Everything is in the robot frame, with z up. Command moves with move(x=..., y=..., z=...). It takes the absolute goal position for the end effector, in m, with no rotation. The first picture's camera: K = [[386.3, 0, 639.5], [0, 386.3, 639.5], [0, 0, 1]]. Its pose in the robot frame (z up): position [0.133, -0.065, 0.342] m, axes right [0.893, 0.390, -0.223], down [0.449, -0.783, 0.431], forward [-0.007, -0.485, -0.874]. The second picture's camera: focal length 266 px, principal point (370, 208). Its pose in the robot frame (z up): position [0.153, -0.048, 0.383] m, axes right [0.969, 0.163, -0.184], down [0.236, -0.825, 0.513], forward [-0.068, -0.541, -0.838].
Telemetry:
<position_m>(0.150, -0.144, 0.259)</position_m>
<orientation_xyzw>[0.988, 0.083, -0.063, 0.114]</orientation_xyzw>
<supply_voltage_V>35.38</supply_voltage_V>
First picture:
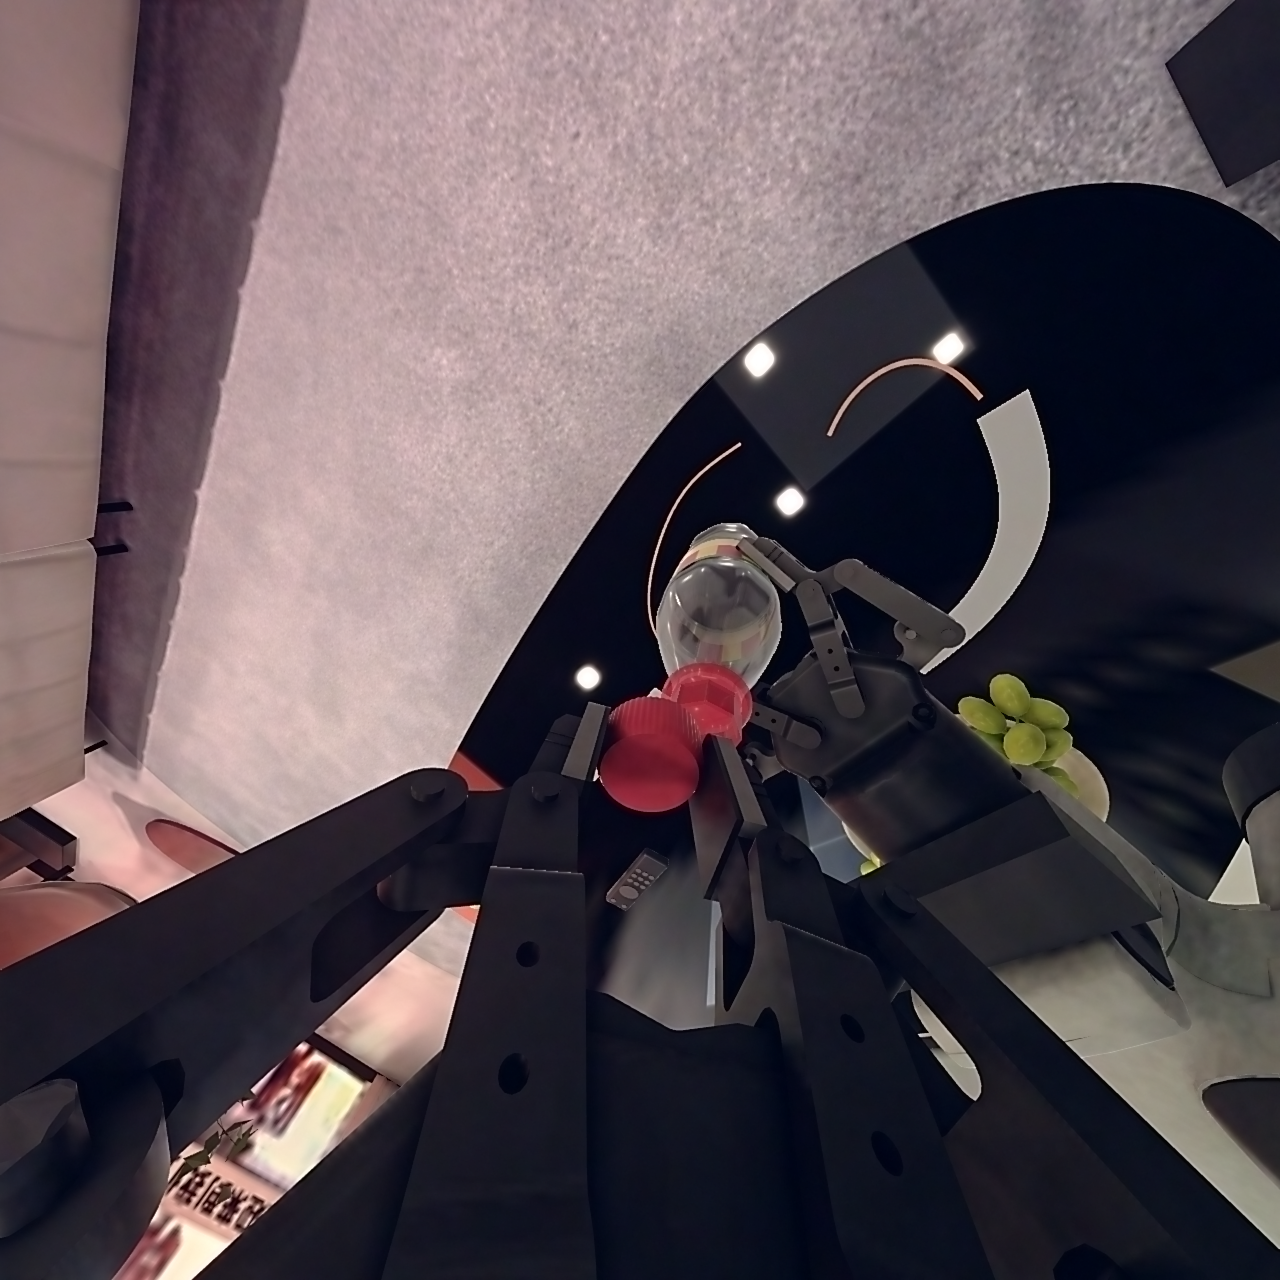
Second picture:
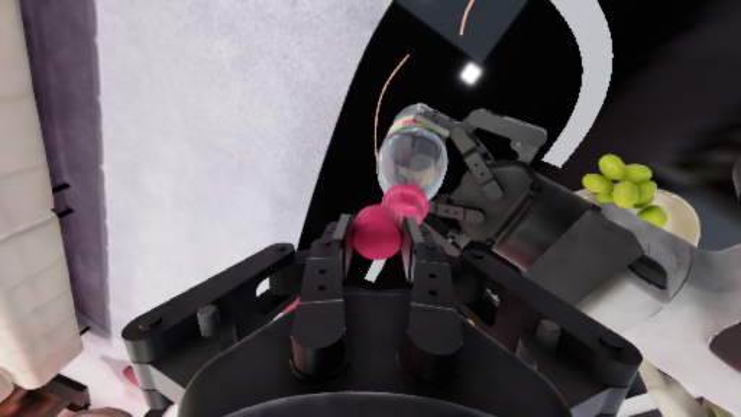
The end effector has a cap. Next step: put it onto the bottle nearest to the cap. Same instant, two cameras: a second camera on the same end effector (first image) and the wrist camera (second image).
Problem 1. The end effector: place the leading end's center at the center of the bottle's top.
move(x=0.164, y=-0.138, z=0.252)
